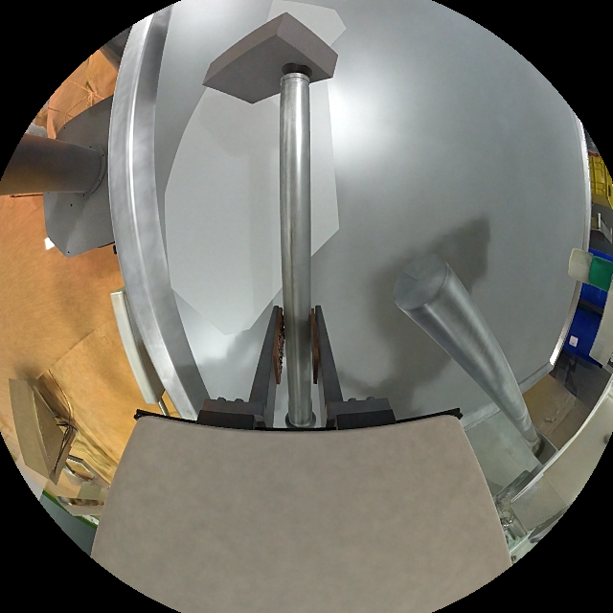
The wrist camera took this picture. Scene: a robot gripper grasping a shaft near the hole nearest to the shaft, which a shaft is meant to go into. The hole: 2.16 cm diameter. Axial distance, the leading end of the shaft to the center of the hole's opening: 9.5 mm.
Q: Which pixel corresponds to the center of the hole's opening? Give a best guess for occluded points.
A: [296, 71]

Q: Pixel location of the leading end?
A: [295, 79]

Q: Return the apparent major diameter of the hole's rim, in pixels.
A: 31 px

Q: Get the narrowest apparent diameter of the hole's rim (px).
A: 16 px

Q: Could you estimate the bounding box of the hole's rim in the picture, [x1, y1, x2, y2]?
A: [281, 62, 312, 79]

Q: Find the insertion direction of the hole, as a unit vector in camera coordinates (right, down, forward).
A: [0.19, -0.92, -0.34]

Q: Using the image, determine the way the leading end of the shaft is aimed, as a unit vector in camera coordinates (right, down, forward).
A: [-0.01, -0.93, -0.36]

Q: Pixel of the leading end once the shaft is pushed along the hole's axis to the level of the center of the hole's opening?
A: [297, 70]

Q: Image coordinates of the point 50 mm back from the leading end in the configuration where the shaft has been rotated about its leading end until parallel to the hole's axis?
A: [279, 138]

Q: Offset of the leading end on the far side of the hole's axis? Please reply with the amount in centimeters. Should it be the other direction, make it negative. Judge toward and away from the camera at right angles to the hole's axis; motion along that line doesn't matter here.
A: -0.16

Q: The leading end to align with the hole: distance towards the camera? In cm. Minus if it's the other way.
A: -0.16

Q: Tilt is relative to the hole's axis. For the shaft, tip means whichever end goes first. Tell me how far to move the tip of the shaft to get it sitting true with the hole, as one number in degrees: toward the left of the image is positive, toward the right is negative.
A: -11°

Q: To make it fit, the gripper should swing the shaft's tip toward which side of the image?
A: Right
